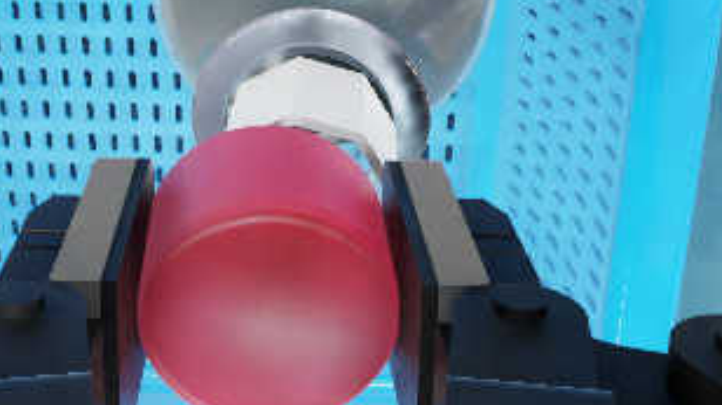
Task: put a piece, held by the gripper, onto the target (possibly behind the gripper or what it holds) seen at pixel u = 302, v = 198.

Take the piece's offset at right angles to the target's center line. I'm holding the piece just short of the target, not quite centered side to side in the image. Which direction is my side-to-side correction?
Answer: Rightward.
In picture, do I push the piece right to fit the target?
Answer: Yes
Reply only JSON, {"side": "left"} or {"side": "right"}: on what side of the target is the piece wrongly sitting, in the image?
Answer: {"side": "left"}
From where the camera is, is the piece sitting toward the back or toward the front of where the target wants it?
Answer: back
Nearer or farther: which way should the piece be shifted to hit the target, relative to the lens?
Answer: Nearer
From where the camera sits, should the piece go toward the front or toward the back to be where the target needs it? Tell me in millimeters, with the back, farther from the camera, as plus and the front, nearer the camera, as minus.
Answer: -3 mm
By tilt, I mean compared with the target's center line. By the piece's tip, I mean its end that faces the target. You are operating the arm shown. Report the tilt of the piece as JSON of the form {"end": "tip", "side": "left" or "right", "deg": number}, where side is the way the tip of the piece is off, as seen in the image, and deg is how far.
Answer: {"end": "tip", "side": "left", "deg": 5}
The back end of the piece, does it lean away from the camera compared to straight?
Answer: No
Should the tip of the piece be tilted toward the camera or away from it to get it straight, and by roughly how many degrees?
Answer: Toward the camera, 3°
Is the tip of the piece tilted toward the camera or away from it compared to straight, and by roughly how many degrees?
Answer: Away from the camera, 3°
